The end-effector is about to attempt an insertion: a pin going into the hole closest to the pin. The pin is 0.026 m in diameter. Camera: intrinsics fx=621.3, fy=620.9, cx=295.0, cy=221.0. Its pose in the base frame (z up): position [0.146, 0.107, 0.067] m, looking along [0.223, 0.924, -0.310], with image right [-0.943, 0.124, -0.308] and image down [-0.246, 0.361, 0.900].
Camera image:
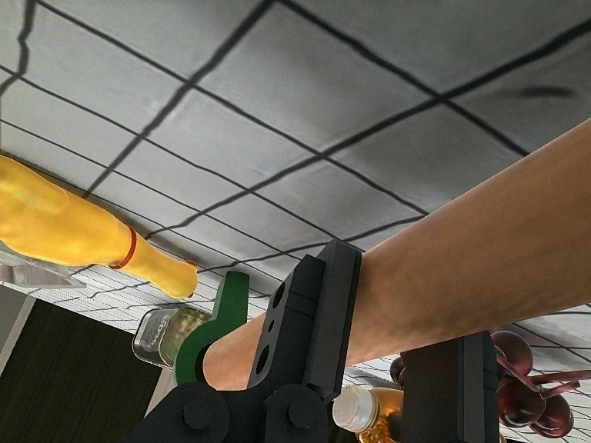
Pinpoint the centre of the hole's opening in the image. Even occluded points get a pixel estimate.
(225, 367)
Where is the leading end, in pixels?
(230, 366)
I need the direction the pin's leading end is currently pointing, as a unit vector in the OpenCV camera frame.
[-0.35, 0.31, 0.88]
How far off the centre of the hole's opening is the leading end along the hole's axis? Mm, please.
Hard to tell when looking along the axis: about 14 to 46 mm. A side view would help.
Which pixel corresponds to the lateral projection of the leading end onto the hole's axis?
(230, 366)
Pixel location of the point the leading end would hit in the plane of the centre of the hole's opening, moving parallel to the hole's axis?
(225, 367)
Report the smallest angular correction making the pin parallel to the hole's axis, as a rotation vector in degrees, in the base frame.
[-6, 2, 7]
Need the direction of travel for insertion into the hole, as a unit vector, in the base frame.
[0.35, 0.94, 0.00]
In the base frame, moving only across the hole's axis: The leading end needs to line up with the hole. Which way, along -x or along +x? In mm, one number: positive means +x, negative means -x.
0
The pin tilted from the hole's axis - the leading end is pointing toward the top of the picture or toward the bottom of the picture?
down
